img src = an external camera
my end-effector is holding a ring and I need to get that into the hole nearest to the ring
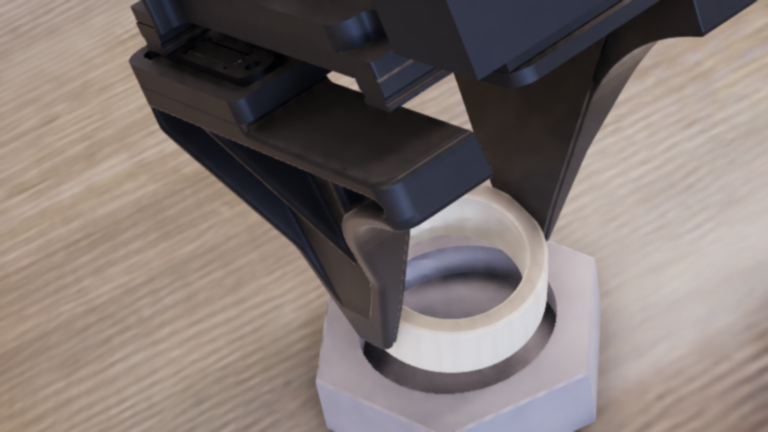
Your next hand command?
Tilt the ring's rear end 6° left and 10° away from the camera, pivoting on its leading end. Then push it straight in.
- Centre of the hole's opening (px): [456, 317]
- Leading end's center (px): [452, 293]
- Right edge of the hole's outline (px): [555, 299]
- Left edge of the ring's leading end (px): [358, 306]
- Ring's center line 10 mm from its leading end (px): [451, 267]
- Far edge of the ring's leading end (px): [439, 218]
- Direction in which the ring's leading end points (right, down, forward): [0.03, 0.60, 0.80]
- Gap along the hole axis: 0.0078 m
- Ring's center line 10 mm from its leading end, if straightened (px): [446, 262]
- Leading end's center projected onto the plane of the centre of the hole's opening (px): [456, 317]
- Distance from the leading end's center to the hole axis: 0.0000 m
